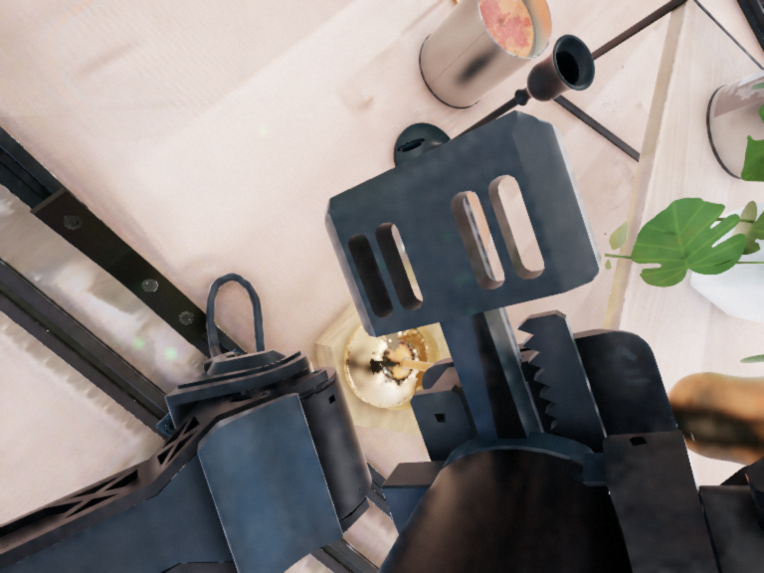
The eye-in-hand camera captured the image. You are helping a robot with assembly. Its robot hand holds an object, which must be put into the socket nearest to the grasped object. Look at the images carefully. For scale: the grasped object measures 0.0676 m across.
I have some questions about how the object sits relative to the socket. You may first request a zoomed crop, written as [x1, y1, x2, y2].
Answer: [310, 260, 520, 470]
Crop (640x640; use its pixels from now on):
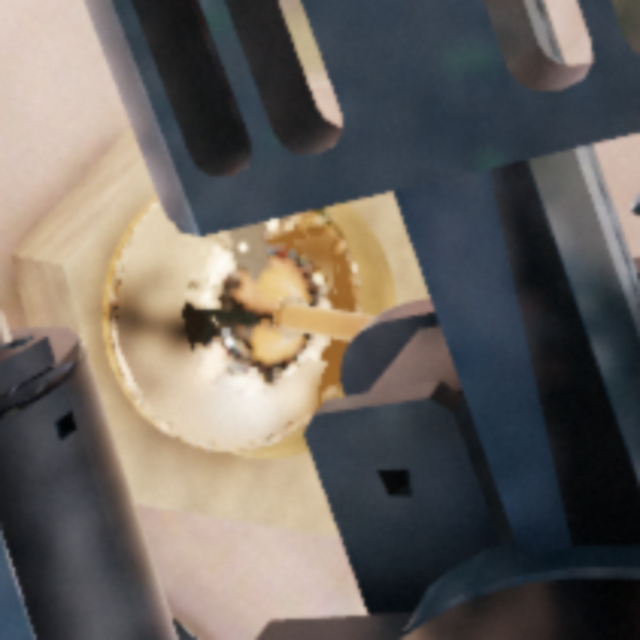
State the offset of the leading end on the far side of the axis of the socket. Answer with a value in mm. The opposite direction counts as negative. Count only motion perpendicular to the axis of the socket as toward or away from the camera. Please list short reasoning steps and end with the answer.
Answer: Leading end at [233, 307], socket at [278, 317]
Gap along the axis ≈ 0.8 mm
Pushed straight in, it lands at [231, 306]
Its miss has a component of 47.8 px closer to the camera
Scale that way ≈ 3.64 px/mm
Offset = 47.8 / 3.64 = 13.1 mm
Answer: -13.1
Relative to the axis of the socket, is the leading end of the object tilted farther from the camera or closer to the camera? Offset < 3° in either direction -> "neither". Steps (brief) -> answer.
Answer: Leading end at [233, 307]
50 mm back along its center line: [333, 323]
If it were straight, that would be at [334, 328]
The difference has a component of 1.6 px closer to the camera
At about 4.17 px/mm, that's 1.6 / 4.17 = 0.4 mm
Its rear end leans asin(0.4 / 50) = 0° that way
Answer: neither
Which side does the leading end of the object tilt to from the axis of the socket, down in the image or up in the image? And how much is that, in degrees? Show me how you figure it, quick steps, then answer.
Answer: Leading end at [233, 307]
50 mm back along its center line: [333, 323]
If it were straight, that would be at [334, 328]
The difference has a component of 3.9 px up in the image
At about 4.84 px/mm, that's 3.9 / 4.84 = 0.8 mm
Its rear end leans asin(0.8 / 50) = 1° that way, so its leading end points down in the image
Answer: 1° down
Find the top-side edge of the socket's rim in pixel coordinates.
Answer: [304, 181]
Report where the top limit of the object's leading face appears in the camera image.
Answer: [259, 171]
